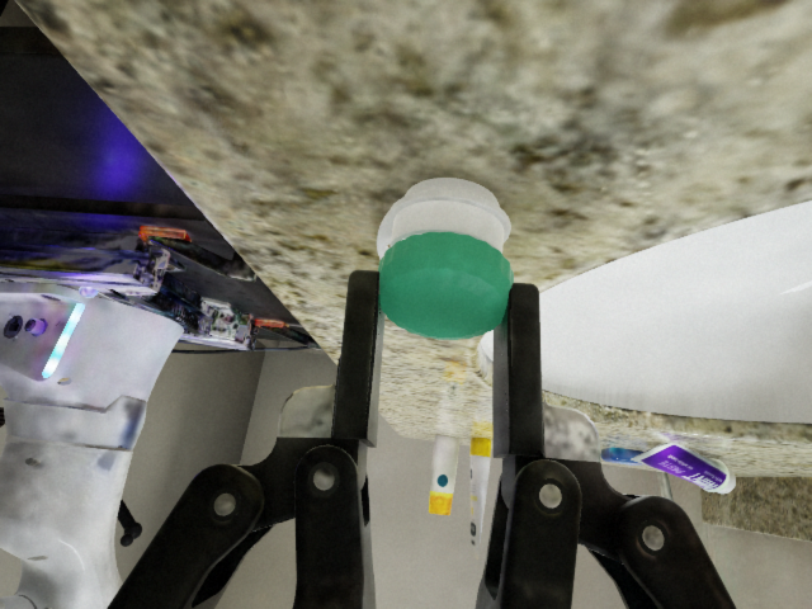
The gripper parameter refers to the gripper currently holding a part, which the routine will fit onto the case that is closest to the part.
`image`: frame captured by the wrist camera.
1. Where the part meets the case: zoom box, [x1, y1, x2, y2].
[330, 140, 570, 380]
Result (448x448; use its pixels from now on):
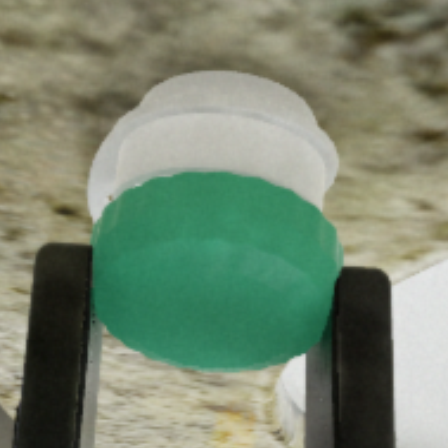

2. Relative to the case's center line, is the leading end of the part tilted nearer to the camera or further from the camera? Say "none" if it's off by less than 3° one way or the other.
Further

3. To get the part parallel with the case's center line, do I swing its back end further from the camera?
Yes

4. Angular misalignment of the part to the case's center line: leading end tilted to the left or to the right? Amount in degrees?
1° left

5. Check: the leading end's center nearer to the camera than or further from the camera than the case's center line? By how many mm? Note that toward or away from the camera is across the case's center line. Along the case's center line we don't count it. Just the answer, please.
0.1 mm nearer

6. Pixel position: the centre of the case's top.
[215, 216]

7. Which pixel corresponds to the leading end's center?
[215, 255]

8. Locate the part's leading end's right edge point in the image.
[342, 268]

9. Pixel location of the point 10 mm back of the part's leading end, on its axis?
[208, 320]

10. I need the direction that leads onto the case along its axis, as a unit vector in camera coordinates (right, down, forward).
[0.13, -0.94, 0.32]

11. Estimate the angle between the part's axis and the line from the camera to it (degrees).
52

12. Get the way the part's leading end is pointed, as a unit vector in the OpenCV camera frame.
[0.13, -0.82, 0.56]

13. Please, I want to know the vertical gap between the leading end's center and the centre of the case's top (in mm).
5.3

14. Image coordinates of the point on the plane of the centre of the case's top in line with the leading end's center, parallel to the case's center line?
[220, 217]

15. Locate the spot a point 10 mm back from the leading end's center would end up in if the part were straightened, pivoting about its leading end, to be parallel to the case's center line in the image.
[206, 329]
